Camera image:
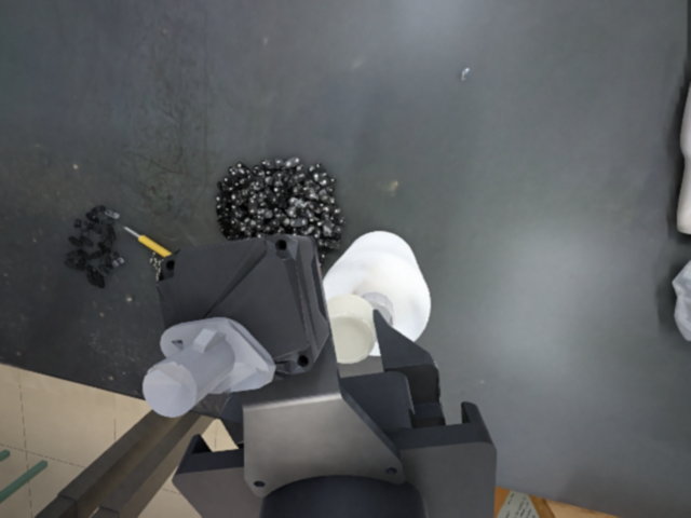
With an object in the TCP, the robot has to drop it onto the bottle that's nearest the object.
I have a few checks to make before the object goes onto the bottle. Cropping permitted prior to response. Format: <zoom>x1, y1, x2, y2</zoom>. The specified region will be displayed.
<zoom>280, 220, 430, 370</zoom>
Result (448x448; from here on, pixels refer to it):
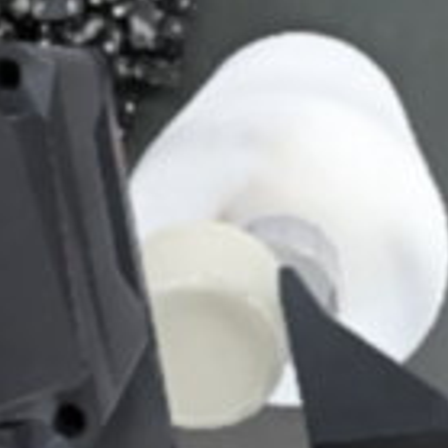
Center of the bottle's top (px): (277, 303)
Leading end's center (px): (202, 297)
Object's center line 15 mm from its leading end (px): (199, 331)
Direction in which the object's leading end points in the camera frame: [0.05, -0.29, 0.95]
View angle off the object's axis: 29°
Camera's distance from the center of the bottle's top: 22.1 cm
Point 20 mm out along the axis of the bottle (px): (273, 339)
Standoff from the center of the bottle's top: 10.1 mm
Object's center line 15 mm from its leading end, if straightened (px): (193, 324)
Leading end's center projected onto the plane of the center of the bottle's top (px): (207, 281)
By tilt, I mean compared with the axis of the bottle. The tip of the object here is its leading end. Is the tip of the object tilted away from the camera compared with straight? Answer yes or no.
no
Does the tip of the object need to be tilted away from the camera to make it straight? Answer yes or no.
yes
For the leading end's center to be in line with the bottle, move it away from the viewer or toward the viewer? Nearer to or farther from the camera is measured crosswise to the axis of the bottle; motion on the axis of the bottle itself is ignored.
Away
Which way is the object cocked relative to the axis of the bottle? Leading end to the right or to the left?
Left
